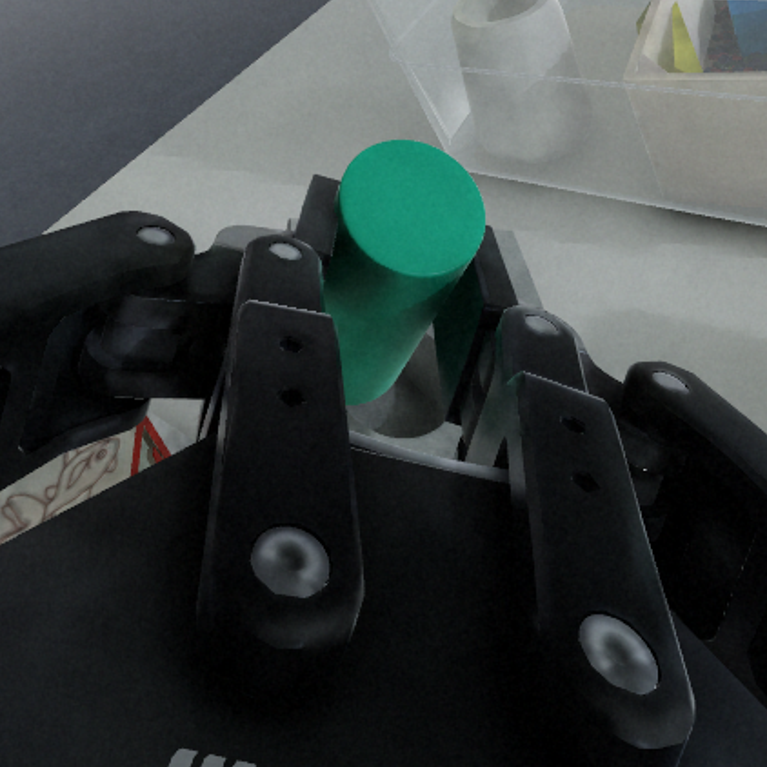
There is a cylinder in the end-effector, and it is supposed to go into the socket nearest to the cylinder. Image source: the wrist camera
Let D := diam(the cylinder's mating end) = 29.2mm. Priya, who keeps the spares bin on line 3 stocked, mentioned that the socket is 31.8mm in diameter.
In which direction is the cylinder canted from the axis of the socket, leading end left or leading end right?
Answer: left
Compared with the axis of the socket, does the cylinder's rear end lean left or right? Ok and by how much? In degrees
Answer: right, 6.0°
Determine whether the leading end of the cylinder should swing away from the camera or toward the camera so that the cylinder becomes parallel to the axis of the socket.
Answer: toward
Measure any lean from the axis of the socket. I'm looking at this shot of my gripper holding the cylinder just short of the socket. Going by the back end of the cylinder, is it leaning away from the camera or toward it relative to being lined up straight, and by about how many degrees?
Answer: Toward the camera, 15.2°
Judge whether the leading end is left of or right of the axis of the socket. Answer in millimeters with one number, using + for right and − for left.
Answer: -13.2
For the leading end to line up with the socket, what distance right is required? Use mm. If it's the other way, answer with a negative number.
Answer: 13.2
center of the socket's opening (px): (394, 374)
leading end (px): (347, 340)
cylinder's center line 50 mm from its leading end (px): (400, 234)
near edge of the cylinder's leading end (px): (325, 401)
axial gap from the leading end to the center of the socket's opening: 7.4 mm
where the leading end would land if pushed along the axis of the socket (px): (341, 361)
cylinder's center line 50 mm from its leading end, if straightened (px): (392, 177)
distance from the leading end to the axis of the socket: 13.3 mm
